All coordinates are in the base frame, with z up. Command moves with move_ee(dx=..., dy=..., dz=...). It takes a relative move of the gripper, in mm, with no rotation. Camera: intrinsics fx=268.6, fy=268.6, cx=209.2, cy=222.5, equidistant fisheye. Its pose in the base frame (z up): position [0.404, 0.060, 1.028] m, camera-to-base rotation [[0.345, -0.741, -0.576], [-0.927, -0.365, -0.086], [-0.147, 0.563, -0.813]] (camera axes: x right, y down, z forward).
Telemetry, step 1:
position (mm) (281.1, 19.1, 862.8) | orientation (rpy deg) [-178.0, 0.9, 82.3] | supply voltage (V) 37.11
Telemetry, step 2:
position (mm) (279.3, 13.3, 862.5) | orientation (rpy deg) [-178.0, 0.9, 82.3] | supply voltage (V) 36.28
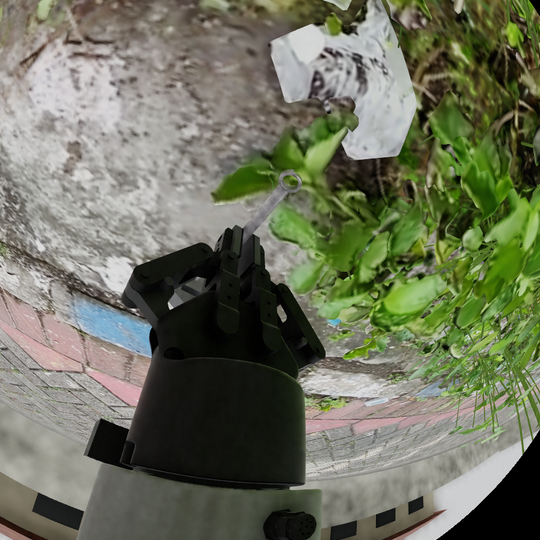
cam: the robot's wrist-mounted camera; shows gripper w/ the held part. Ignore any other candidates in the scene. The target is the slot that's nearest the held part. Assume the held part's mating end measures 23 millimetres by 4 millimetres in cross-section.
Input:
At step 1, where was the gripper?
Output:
(281.1, 19.1, 862.8)
